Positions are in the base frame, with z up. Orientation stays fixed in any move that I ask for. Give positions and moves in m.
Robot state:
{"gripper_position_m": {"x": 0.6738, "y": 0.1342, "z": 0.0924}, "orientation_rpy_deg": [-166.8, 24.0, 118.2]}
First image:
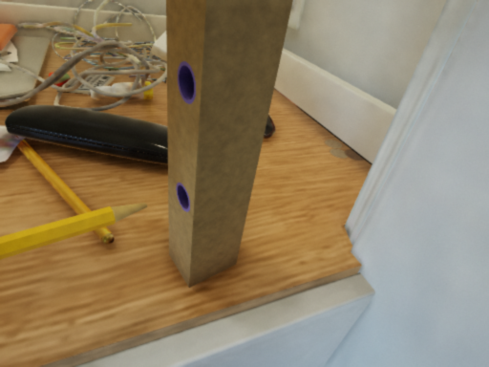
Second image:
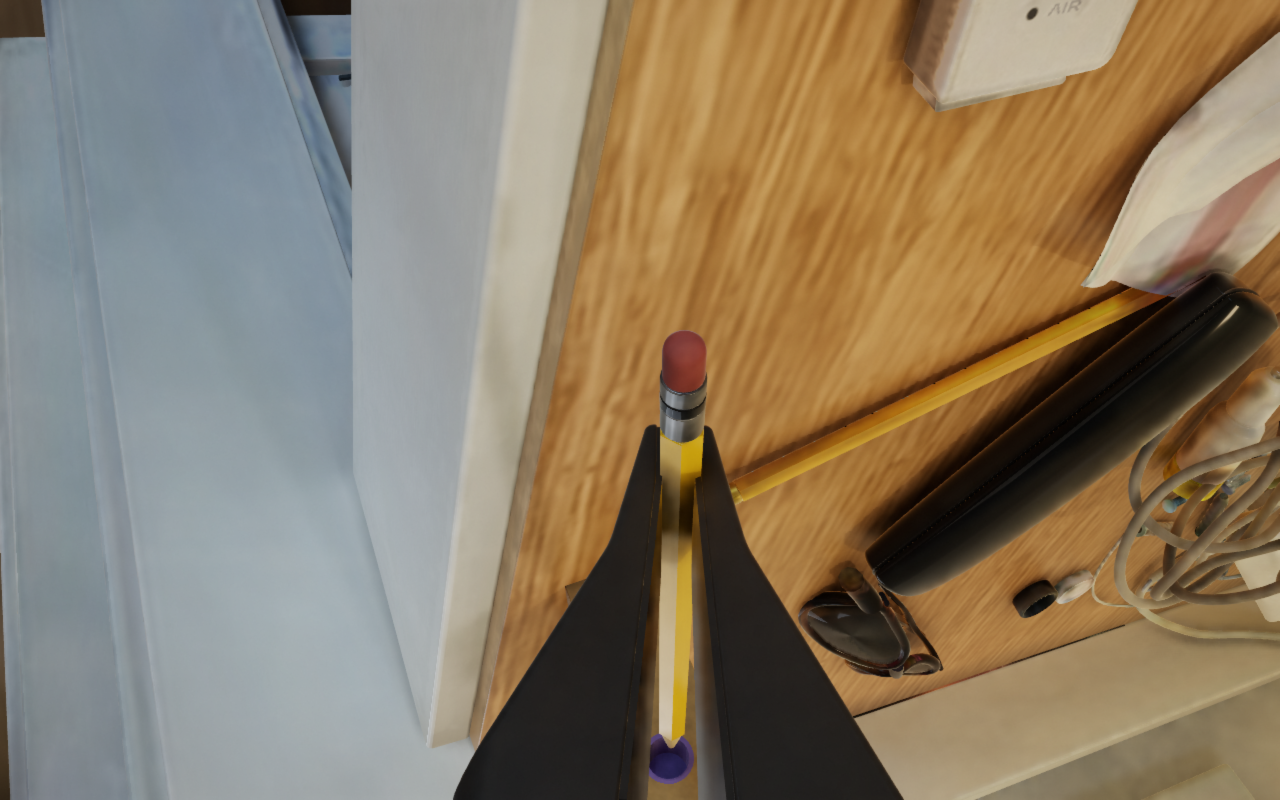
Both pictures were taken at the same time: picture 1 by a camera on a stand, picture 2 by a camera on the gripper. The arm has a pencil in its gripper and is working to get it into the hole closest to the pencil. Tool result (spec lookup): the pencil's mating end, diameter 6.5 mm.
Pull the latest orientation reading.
[-166.8, 24.0, 118.2]
